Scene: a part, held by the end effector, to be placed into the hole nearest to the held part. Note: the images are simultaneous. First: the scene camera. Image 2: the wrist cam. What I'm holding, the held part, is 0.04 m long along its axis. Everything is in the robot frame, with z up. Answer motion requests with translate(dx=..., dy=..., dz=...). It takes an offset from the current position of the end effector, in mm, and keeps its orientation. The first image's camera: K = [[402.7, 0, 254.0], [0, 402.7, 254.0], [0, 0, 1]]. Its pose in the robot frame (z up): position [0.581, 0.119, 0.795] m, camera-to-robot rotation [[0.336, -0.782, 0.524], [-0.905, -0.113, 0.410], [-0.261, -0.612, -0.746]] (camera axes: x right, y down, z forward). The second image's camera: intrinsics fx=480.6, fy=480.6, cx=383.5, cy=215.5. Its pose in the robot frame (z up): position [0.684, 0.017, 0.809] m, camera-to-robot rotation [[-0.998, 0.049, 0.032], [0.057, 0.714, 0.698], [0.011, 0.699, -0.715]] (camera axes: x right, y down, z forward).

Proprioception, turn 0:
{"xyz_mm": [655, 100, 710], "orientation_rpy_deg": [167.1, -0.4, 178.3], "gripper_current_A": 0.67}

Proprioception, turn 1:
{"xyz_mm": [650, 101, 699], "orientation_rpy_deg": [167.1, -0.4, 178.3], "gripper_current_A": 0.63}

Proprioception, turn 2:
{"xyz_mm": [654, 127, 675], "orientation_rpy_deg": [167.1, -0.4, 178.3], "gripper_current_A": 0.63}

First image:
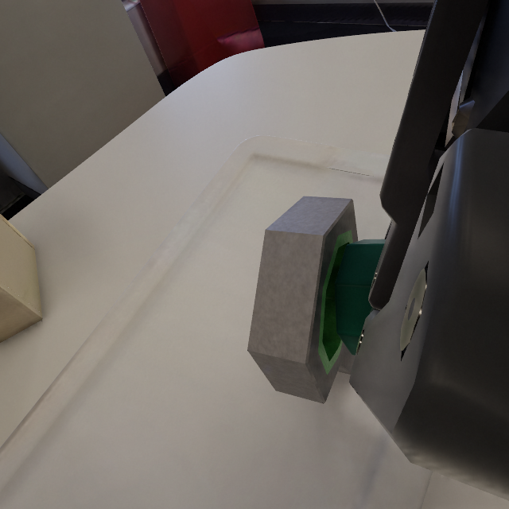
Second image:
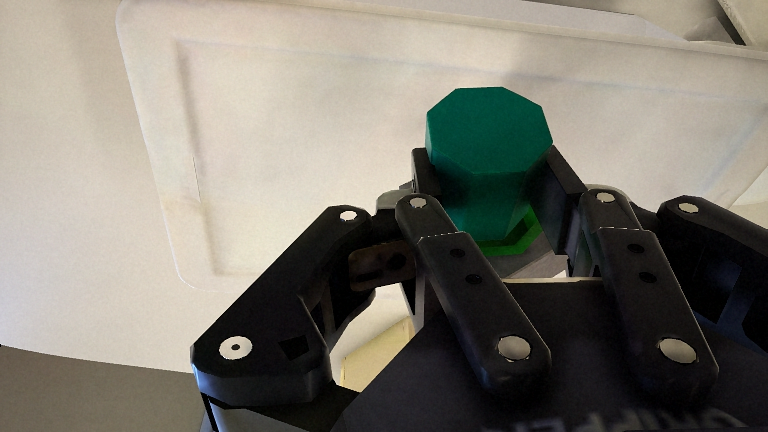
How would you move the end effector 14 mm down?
translate(dx=0, dy=0, dz=-14)
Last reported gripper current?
0.63 A
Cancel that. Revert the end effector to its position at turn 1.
translate(dx=-4, dy=-26, dz=24)
